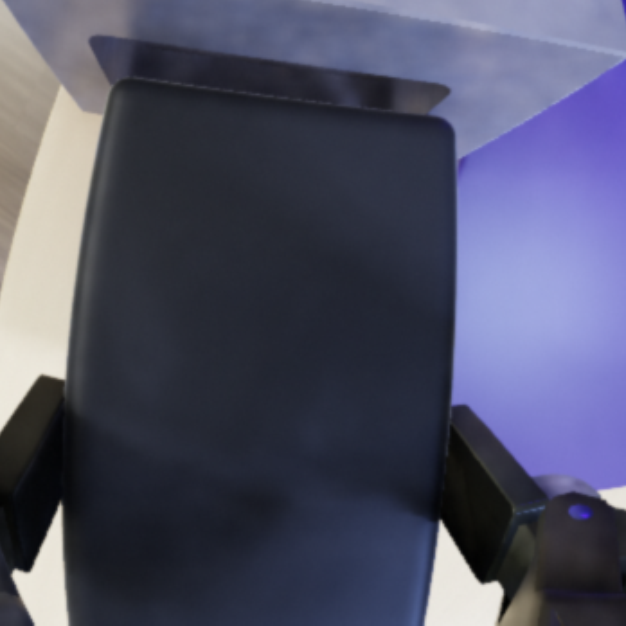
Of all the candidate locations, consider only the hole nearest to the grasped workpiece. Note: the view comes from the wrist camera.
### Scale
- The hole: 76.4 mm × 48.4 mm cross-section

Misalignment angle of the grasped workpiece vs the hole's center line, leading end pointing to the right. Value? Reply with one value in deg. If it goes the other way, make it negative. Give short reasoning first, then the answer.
Leading end at (278, 125)
50 mm back along its center line: (260, 334)
If it were straight, that would be at (258, 333)
The difference has a component of 1.6 px to the right
At about 4.5 px/mm, that's 1.6 / 4.5 = 0.4 mm
Its back end leans asin(0.4 / 50) = 0° that way
Final answer: 0
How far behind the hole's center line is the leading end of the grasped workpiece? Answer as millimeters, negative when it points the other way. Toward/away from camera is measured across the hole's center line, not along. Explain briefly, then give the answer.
Leading end at (278, 125), hole at (263, 101)
Gap along the axis ≈ 3.6 mm
Pushed straight in, it lands at (280, 111)
Its miss has a component of 7.7 px away from the viewer
Scale that way ≈ 1.36 px/mm
Offset = 7.7 / 1.36 = 5.7 mm
Final answer: +5.7
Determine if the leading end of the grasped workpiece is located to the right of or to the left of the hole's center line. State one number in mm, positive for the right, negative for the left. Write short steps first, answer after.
Leading end at (278, 125), hole at (263, 101)
Gap along the axis ≈ 3.6 mm
Pushed straight in, it lands at (280, 111)
Its miss has a component of 17.2 px to the right
Scale that way ≈ 4.16 px/mm
Offset = 17.2 / 4.16 = 4.1 mm
Final answer: +4.1
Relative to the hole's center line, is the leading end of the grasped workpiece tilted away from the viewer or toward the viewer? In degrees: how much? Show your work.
If it were straight, the grasped workpiece would be seen about 73° from end-on
It's seen about 73° from end-on
Its back end leans 73 - 73 = 0°
Final answer: 0°
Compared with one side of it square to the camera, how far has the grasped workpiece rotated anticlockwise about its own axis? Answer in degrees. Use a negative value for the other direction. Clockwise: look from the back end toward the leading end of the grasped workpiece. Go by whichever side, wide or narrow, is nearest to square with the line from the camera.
-4
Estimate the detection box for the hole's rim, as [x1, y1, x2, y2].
[83, 31, 459, 145]
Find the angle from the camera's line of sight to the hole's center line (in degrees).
70°
